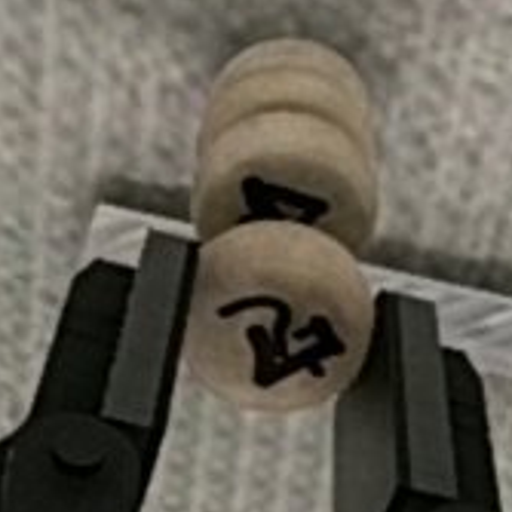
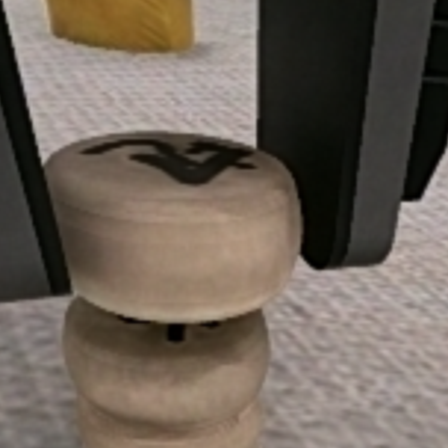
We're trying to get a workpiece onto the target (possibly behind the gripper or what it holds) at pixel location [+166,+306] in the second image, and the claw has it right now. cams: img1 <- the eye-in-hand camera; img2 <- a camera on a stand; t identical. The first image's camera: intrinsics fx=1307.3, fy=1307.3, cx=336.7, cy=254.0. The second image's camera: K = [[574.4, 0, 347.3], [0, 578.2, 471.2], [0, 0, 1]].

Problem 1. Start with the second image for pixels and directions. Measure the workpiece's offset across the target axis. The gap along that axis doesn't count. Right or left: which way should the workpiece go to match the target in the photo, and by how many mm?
Left, 2.1 mm

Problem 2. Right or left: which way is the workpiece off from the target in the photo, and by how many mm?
Right, 2.1 mm

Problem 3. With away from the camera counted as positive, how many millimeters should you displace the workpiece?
5.2 mm

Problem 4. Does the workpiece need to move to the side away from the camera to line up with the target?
Yes

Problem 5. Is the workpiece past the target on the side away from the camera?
No
